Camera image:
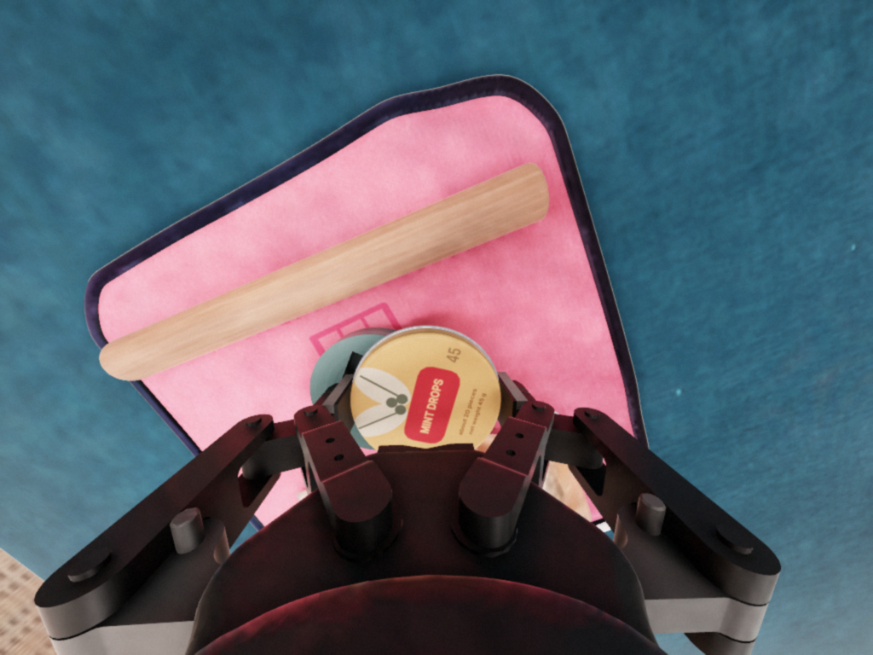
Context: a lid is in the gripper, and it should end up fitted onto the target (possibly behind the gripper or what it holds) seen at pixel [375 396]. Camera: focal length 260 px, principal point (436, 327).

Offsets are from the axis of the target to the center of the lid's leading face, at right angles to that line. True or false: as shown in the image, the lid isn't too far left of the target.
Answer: True
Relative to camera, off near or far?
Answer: Near
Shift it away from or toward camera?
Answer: Away
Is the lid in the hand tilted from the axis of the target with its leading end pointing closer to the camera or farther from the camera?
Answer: farther
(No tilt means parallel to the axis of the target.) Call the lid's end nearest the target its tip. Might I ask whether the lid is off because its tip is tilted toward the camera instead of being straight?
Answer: No
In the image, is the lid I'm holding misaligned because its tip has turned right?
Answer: No
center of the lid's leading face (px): (426, 396)
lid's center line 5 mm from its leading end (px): (426, 401)
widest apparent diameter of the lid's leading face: 148 px
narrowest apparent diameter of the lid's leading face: 131 px
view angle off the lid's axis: 30°
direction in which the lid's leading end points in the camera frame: [-0.04, -0.27, 0.96]
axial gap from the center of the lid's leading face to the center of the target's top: 7 mm
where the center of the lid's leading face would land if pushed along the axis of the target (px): (427, 389)
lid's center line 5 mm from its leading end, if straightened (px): (425, 401)
